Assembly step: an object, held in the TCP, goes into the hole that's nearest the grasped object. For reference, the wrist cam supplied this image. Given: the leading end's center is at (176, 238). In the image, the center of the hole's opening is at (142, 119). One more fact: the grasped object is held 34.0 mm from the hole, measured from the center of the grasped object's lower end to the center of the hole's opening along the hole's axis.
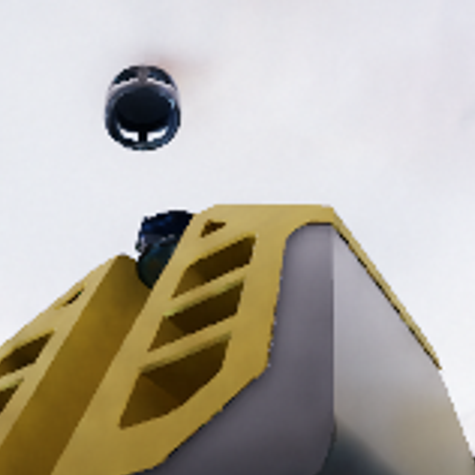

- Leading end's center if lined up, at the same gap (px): (137, 221)
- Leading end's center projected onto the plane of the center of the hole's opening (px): (173, 134)
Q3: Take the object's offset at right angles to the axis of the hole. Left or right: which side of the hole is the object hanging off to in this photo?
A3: right
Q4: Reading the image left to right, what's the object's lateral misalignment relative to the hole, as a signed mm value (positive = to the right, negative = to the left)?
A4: +6.5 mm
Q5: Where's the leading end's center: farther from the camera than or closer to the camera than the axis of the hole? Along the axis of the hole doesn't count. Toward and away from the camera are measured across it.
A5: Farther
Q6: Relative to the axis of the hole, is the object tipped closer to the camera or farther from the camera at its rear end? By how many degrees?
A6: Farther, 5°
